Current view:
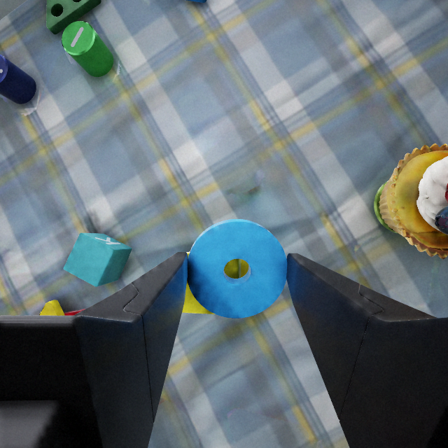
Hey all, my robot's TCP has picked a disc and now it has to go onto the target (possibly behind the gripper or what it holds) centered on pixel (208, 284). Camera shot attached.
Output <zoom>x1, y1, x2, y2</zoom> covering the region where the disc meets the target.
<zoom>140, 200, 340, 400</zoom>
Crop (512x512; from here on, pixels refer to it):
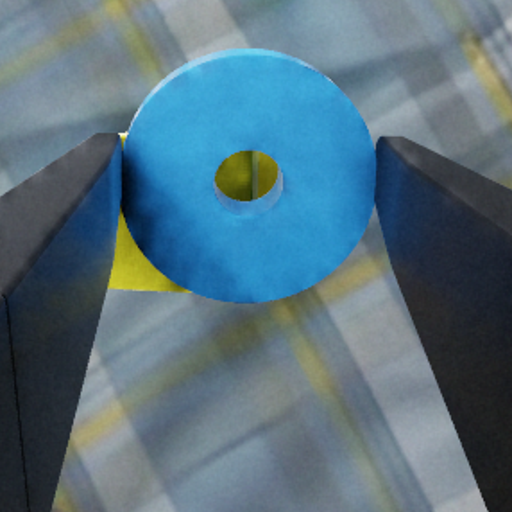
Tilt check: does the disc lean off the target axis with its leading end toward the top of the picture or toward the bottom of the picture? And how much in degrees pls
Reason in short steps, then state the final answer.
Leading end at (245, 168)
10 mm back along its center line: (250, 189)
If it were straight, that would be at (241, 175)
The difference has a component of 14.8 px toward the bottom of the picture
At about 6.16 px/mm, that's 14.8 / 6.16 = 2.4 mm
Its tail end leans asin(2.4 / 10) = 14° that way, so its leading end points toward the top of the picture
Final answer: 14 degrees up
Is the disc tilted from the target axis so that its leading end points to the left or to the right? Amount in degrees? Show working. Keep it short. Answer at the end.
Leading end at (245, 168)
10 mm back along its center line: (250, 189)
If it were straight, that would be at (241, 175)
The difference has a component of 8.5 px to the right
At about 6.07 px/mm, that's 8.5 / 6.07 = 1.4 mm
Its tail end leans asin(1.4 / 10) = 8° that way, so its leading end points to the left
Final answer: 8 degrees left
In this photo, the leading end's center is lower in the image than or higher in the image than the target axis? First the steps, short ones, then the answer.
Leading end at (245, 168), target at (175, 215)
Gap along the axis ≈ 8.7 mm
Pushed straight on, it lands at (248, 164)
Its miss has a component of 52.1 px toward the top of the picture
Scale that way ≈ 5.23 px/mm
Offset = 52.1 / 5.23 = 10.0 mm
Final answer: Higher
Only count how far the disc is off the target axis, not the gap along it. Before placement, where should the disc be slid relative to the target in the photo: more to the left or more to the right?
It should be slid more to the left.
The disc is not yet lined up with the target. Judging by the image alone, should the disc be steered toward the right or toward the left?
Toward the left
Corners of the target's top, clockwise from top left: (102, 134), (255, 140), (250, 298), (96, 288)
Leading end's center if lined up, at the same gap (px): (166, 223)
